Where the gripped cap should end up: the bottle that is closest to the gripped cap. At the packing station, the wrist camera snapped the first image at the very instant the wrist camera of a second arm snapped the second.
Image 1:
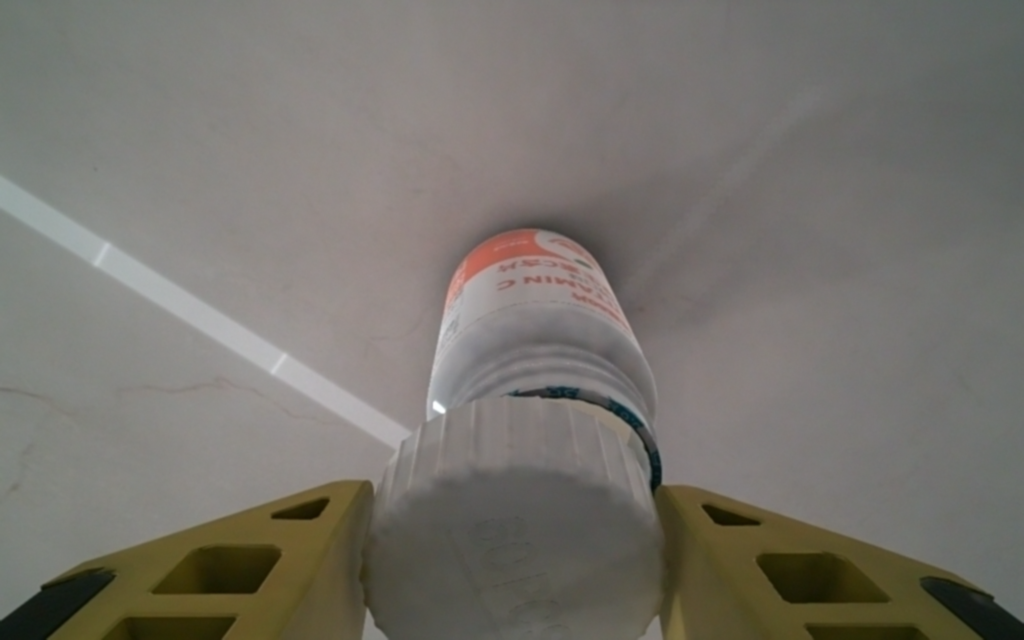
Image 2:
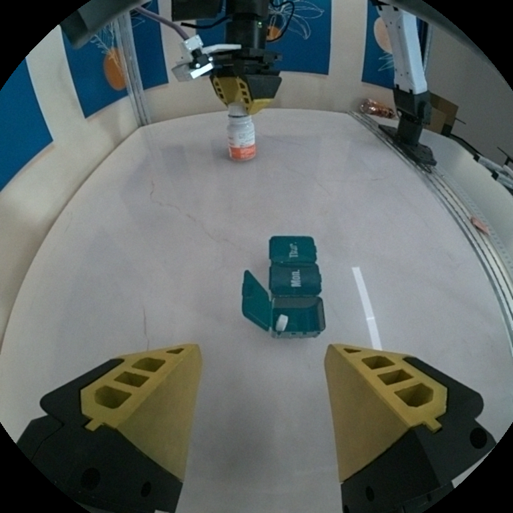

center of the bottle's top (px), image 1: (551, 485)

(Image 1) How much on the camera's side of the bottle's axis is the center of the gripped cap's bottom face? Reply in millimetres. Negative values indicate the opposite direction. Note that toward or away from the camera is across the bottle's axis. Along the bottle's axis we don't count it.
-1.4

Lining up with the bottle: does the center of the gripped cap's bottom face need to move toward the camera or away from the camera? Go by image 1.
toward
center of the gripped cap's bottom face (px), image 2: (242, 112)
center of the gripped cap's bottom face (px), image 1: (513, 510)

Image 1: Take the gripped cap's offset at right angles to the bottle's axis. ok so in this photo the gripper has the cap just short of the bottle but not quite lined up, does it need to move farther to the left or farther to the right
farther to the right

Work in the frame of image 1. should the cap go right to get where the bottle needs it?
yes
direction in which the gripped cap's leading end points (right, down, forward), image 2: [0.01, 0.60, 0.80]

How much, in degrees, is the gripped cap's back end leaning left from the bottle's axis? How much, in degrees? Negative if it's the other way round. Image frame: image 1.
1

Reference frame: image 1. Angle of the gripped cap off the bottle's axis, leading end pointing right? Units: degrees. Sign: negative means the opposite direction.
1
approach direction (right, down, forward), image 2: [0.04, 0.59, 0.80]
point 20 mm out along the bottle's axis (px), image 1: (564, 584)
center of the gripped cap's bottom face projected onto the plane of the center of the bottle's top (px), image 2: (242, 114)
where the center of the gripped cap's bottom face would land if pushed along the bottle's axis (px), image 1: (512, 496)
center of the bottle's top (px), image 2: (239, 114)
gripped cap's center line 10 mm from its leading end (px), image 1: (514, 559)
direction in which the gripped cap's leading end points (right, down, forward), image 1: [-0.02, -0.42, 0.91]
